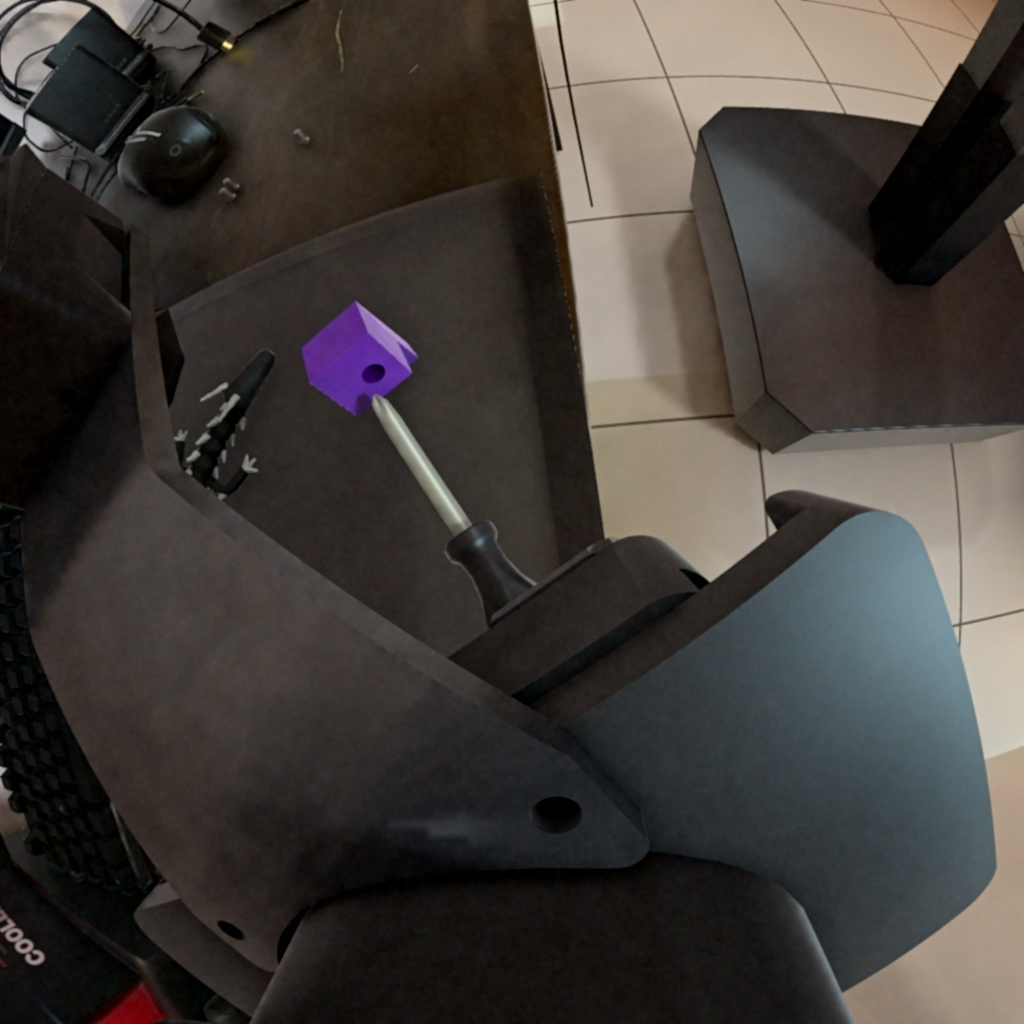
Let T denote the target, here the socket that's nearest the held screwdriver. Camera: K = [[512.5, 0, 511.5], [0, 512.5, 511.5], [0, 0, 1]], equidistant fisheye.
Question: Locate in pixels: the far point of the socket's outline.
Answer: (376, 382)

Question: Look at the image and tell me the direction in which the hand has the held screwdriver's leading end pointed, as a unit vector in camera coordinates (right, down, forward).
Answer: [-0.56, -0.80, 0.20]

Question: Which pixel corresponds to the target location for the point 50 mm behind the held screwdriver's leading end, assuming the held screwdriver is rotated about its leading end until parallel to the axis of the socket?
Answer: (426, 524)

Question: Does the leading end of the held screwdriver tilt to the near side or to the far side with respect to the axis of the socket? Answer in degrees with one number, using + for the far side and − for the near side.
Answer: -16

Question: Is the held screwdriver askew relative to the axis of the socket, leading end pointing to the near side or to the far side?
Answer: Near side

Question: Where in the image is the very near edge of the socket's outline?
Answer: (370, 365)

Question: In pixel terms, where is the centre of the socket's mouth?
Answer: (373, 373)

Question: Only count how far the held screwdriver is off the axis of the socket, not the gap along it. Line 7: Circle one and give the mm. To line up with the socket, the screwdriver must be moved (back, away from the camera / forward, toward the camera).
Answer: Forward, toward the camera, 1.1 mm

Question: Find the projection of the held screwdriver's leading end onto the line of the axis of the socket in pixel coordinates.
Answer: (380, 390)

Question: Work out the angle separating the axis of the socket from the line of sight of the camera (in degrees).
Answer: 40 deg

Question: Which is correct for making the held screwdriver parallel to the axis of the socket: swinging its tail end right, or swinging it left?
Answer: Left

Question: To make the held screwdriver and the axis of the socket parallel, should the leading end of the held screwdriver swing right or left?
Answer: Right

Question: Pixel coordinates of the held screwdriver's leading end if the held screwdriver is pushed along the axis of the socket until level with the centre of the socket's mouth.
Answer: (368, 378)

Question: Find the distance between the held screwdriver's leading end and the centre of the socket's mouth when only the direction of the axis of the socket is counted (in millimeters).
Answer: 8.7 mm

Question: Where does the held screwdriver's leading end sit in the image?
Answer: (374, 395)
